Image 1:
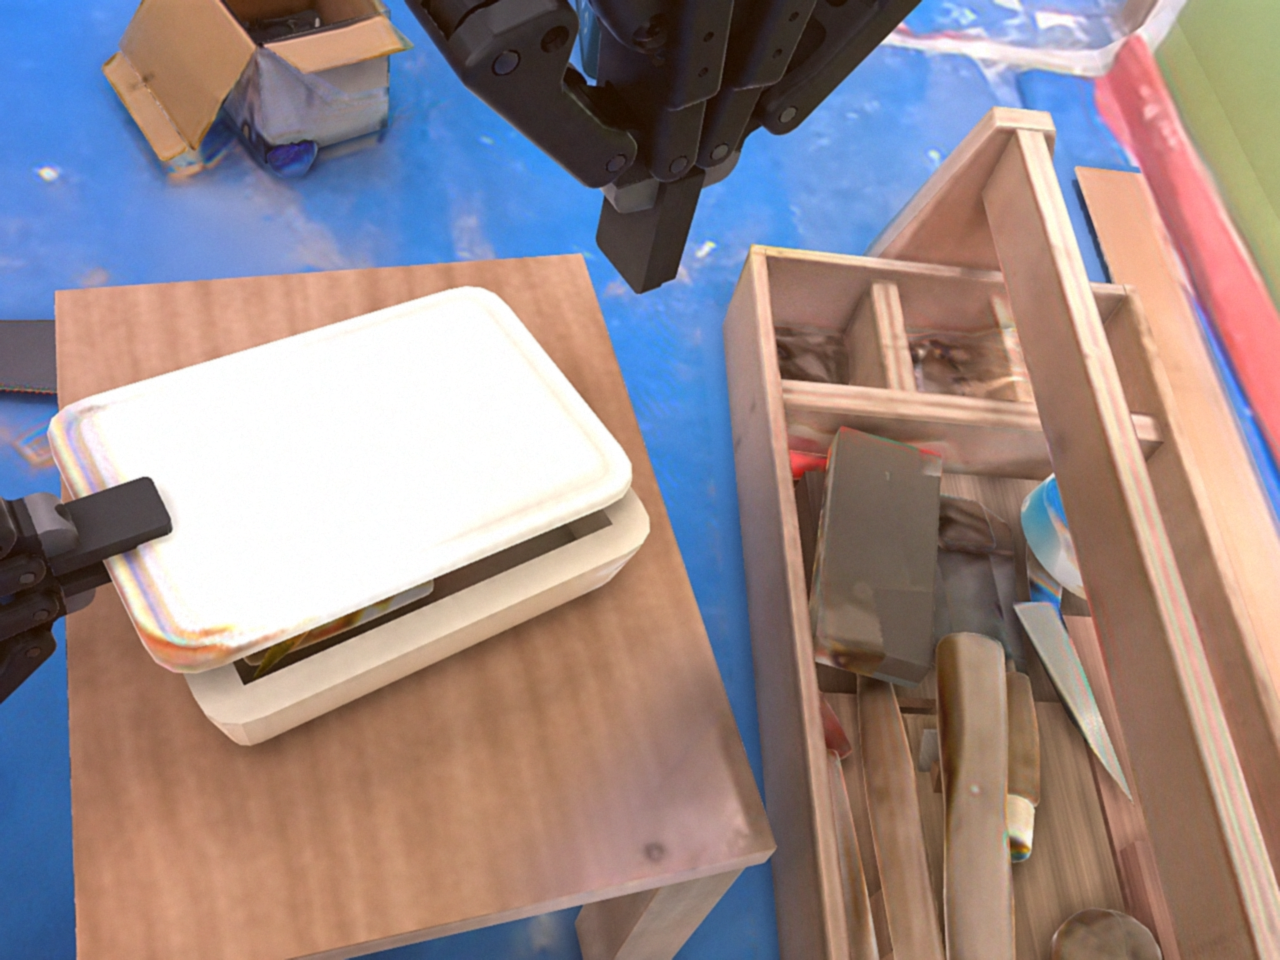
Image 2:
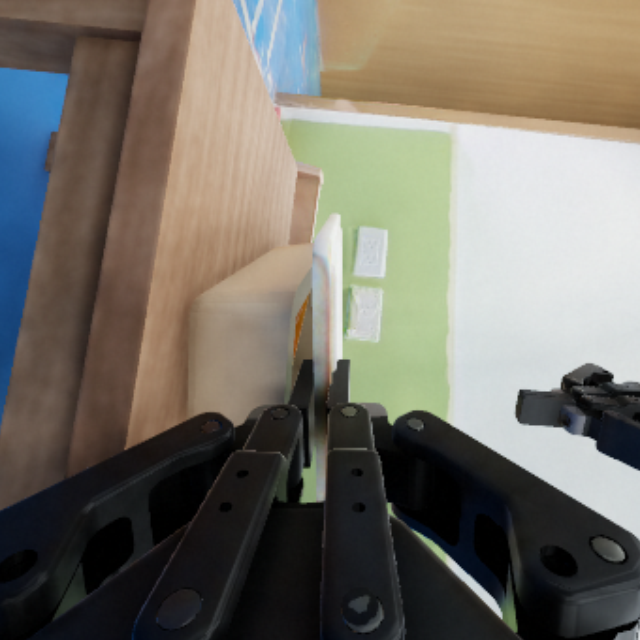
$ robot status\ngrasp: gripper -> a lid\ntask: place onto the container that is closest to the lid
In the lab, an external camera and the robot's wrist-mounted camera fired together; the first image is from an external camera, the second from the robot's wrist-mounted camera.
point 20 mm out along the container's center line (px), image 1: [385, 470]
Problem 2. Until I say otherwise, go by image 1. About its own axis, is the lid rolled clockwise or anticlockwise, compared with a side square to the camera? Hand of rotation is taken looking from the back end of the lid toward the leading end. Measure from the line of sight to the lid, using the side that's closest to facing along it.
anticlockwise
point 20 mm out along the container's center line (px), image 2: [344, 353]
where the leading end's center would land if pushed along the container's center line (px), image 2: [311, 325]
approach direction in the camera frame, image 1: [-0.18, 0.56, 0.81]
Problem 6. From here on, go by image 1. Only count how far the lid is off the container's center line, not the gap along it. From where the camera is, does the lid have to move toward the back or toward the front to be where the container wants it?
front
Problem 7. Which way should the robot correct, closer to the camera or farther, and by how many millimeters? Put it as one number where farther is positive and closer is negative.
-13.3 mm
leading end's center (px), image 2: [327, 326]
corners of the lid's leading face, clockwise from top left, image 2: [332, 212], [333, 358], [317, 559], [310, 245]
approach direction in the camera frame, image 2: [-0.99, -0.10, -0.01]
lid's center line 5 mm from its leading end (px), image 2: [336, 326]
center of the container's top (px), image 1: [384, 502]
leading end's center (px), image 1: [350, 457]
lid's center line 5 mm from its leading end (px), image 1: [350, 447]
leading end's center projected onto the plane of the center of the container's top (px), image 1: [350, 471]
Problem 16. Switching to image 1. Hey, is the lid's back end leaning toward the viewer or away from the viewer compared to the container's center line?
away
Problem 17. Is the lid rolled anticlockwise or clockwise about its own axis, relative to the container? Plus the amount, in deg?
0.5° anticlockwise
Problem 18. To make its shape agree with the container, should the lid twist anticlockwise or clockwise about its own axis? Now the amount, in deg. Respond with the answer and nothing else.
0.5° clockwise
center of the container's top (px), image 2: [310, 350]
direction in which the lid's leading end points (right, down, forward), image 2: [-1.00, 0.00, -0.03]
